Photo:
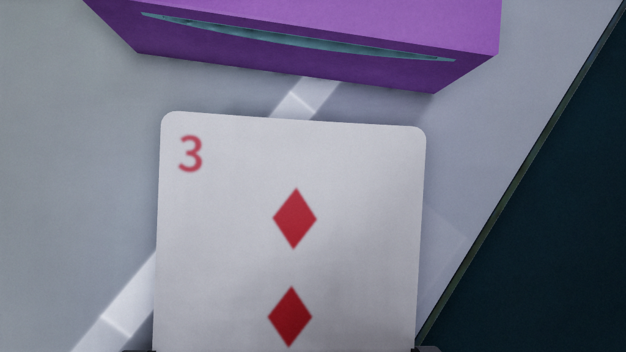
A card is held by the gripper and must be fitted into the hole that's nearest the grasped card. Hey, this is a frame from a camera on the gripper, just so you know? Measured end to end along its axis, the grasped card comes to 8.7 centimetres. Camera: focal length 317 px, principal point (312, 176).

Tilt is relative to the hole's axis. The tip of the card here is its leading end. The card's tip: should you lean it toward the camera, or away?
away
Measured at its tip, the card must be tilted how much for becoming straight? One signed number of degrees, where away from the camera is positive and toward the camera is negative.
+4°
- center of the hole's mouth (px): (305, 42)
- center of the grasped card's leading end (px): (299, 119)
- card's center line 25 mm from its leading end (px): (293, 233)
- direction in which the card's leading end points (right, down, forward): [0.05, -1.00, -0.02]
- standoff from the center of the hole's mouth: 17 mm
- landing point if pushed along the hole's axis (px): (307, 43)
